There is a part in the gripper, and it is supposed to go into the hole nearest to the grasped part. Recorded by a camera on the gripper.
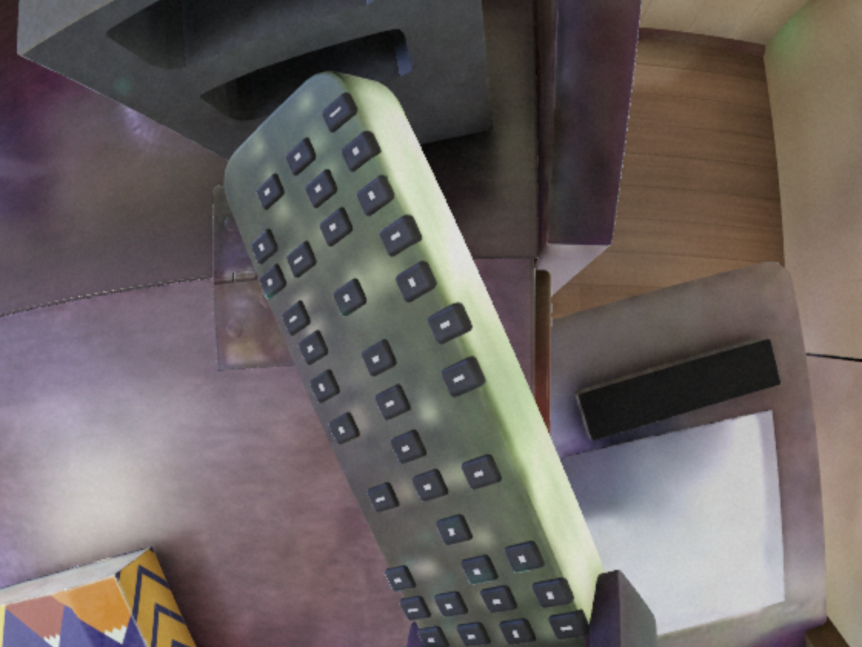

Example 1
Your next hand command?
Swing the part's rear end 12° left and 6° farther from the camera, pivoting on its leading end. Roll it 28° clockwise, as seen from its rear end. Shift the part 0.44 cm right. Then guide it straight in.
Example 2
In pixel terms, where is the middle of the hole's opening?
(310, 78)
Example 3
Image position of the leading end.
(296, 118)
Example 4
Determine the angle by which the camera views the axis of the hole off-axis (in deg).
63°
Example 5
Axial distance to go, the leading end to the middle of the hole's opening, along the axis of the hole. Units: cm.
1.00 cm
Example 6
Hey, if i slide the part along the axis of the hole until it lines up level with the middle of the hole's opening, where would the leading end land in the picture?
(290, 80)
